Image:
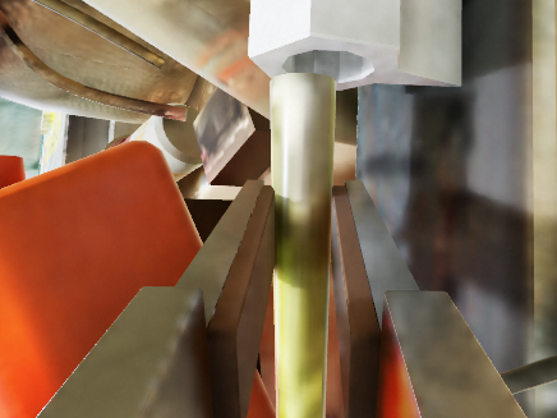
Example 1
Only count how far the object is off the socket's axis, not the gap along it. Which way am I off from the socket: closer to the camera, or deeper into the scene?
Deeper into the scene.

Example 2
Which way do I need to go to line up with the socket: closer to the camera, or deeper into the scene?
Closer to the camera.

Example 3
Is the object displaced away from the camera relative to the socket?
Yes

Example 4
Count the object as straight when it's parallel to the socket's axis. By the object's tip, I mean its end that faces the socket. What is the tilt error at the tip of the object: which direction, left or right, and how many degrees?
Left, 2°

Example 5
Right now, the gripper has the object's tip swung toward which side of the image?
Left

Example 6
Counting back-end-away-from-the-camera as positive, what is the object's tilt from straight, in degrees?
4 degrees

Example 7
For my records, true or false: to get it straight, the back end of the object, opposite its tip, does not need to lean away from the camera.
True

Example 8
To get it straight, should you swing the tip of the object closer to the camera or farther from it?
farther

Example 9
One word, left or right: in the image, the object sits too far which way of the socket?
left
